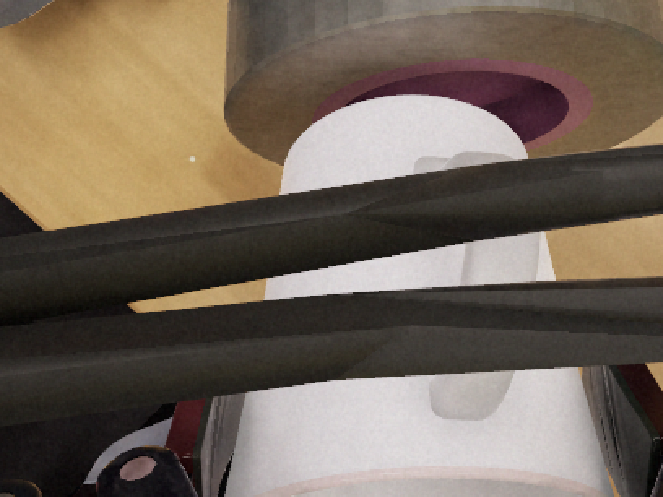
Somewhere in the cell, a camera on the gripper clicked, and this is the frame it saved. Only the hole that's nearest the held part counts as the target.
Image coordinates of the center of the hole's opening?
(451, 121)
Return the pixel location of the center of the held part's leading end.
(406, 177)
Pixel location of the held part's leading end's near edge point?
(396, 93)
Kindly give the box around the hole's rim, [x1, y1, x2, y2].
[335, 71, 568, 158]
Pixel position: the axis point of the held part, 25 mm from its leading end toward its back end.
(410, 261)
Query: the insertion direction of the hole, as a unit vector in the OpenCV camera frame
[-0.05, -0.92, 0.38]
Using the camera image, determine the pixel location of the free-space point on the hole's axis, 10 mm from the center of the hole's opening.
(454, 154)
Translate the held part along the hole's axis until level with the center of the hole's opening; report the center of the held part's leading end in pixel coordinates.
(402, 109)
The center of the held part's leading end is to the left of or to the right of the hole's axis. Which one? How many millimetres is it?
13.3 mm left
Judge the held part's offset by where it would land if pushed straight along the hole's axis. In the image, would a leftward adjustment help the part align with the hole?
No
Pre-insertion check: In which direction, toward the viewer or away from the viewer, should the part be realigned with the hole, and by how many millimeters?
Away from the viewer, 11.4 mm
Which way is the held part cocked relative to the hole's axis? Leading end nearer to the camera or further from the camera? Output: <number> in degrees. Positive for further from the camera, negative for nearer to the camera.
+20
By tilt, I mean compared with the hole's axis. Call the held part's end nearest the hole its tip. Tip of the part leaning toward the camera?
No
